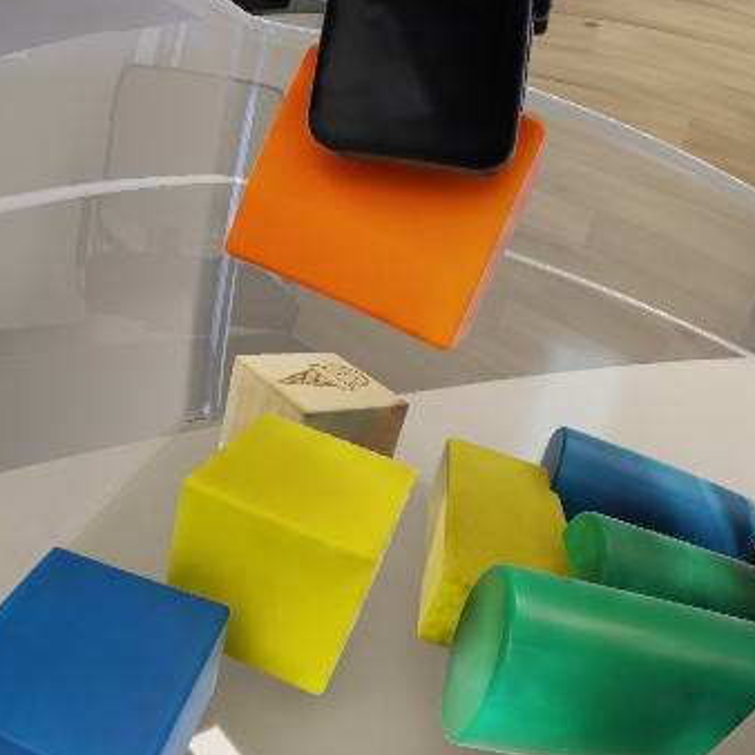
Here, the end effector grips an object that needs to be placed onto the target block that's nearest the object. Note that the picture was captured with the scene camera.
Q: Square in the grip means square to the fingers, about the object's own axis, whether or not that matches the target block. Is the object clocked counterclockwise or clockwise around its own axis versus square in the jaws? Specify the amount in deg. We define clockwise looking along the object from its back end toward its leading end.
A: 0 degrees

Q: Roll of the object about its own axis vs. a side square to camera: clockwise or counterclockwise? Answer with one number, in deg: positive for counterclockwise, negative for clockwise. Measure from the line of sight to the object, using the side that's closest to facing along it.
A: -13

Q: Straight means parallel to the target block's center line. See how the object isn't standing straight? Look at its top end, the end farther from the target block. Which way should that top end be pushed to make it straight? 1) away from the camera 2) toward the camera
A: 2

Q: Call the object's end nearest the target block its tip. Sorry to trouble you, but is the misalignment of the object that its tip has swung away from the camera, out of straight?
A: No

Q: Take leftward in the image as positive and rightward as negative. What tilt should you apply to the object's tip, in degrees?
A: -9°

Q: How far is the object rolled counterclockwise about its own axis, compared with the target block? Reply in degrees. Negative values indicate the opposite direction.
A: -1
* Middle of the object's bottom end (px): (356, 300)
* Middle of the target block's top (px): (312, 470)
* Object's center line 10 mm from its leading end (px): (386, 234)
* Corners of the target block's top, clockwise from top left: (179, 477), (265, 409), (421, 465), (377, 556)
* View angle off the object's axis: 85 degrees
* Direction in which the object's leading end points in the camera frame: [-0.40, 0.83, 0.40]
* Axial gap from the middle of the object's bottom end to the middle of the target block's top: 27.7 mm
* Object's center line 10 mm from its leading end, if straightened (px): (375, 231)
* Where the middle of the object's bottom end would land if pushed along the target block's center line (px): (312, 470)
